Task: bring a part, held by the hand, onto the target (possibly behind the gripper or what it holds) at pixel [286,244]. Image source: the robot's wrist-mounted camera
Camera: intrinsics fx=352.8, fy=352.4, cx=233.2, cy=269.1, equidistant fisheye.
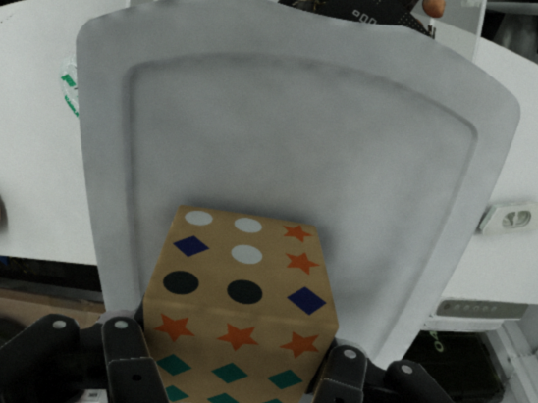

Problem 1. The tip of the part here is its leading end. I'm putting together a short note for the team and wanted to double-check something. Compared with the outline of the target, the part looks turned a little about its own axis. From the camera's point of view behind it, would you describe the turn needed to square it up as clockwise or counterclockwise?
Counterclockwise

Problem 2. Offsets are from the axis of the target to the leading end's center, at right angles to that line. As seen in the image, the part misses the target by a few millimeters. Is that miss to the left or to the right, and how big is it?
To the left, 22 mm

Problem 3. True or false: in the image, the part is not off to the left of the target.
False

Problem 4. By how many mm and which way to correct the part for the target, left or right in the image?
22 mm right

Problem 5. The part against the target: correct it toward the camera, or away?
toward the camera
